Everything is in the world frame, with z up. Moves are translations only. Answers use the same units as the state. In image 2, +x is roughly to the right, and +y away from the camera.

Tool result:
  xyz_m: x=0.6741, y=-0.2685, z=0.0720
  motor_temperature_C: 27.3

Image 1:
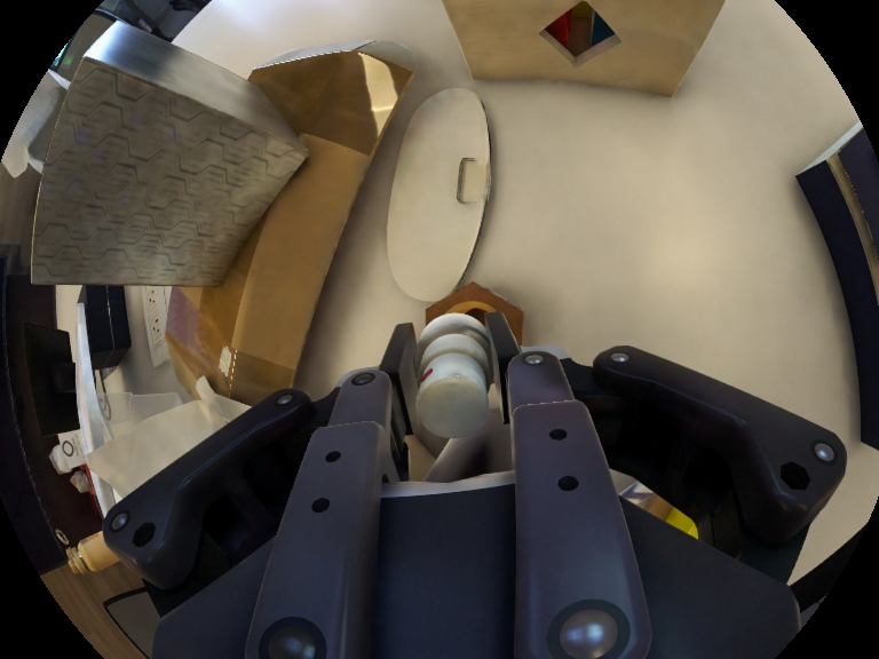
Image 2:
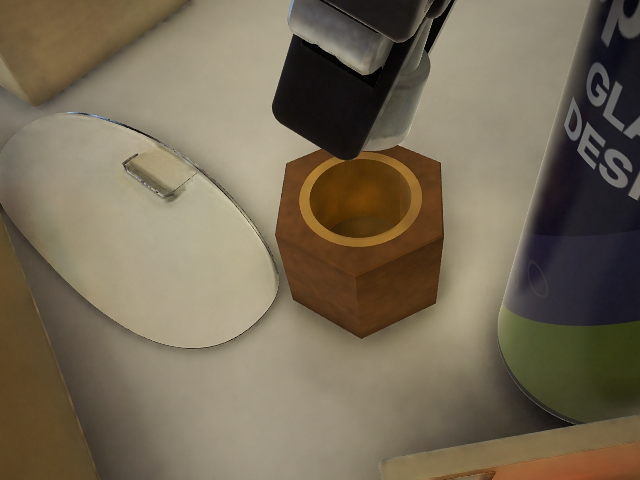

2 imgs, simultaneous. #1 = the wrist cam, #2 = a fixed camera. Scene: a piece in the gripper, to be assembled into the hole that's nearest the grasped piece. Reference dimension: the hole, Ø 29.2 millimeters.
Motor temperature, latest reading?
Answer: 27.3 C
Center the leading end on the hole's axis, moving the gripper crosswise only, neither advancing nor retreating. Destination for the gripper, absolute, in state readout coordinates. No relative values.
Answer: x=0.6739, y=-0.2680, z=0.0720
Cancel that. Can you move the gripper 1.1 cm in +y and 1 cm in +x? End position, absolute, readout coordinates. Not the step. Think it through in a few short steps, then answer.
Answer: Now at x=0.6741, y=-0.2685, z=0.0720
Move by x=0.0100, y=0.0110, z=0.0000
x: 0.6741 + 0.0100 = 0.6841
y: -0.2685 + 0.0110 = -0.2575
z: 0.0720 + 0.0000 = 0.0720
So: x=0.6841, y=-0.2575, z=0.0720
